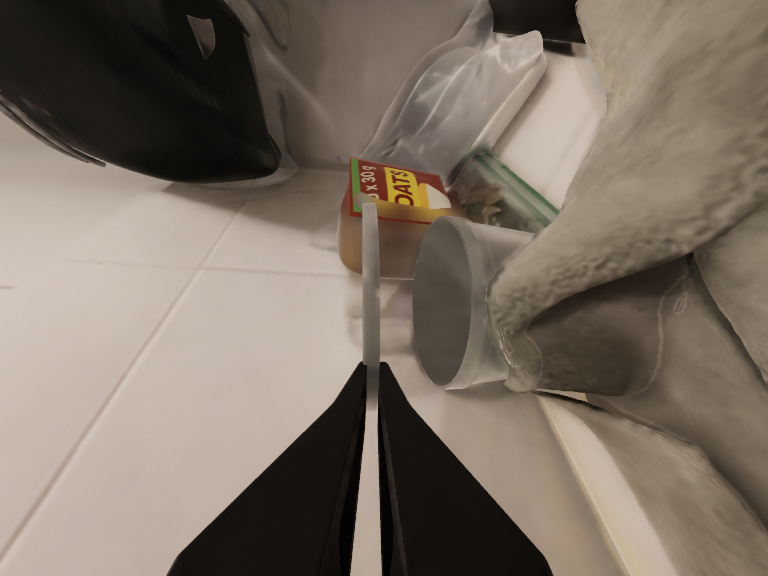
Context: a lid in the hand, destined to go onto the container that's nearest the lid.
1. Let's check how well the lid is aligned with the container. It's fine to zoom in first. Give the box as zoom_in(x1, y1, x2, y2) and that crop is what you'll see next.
zoom_in(230, 170, 580, 520)
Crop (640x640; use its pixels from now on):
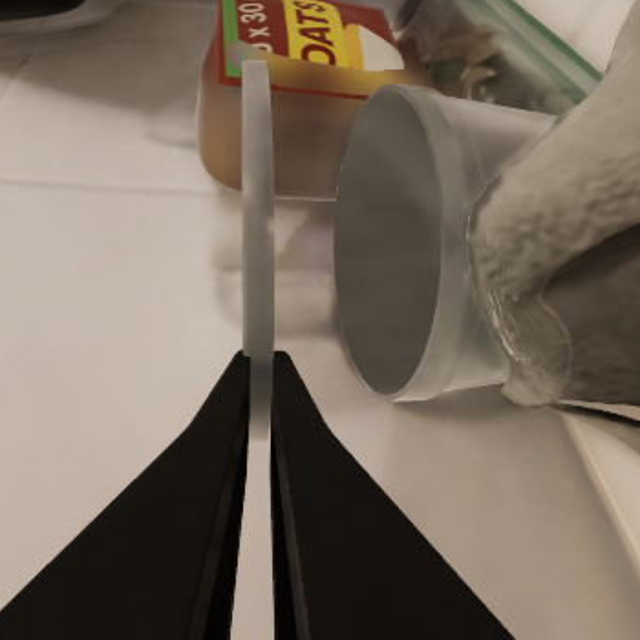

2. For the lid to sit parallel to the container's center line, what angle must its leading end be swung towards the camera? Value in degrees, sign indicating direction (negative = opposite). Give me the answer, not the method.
-3

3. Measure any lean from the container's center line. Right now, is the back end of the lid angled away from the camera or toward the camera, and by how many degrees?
Away from the camera, 3 degrees

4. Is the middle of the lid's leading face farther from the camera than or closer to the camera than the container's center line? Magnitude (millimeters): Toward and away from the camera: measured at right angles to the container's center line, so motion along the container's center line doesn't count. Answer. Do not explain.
closer, 12 mm

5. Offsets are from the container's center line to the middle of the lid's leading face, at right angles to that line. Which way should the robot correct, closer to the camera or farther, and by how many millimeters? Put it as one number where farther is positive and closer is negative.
+12 mm

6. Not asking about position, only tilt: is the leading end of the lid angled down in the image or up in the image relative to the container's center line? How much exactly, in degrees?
up, 1°
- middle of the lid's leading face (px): (262, 246)
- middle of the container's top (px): (371, 239)
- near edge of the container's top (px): (445, 239)
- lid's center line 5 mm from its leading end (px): (247, 246)
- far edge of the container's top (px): (333, 239)
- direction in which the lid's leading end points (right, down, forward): [1.00, 0.00, 0.09]
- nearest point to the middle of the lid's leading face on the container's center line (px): (259, 237)
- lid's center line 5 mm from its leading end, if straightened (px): (247, 246)
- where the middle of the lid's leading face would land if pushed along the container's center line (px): (382, 248)
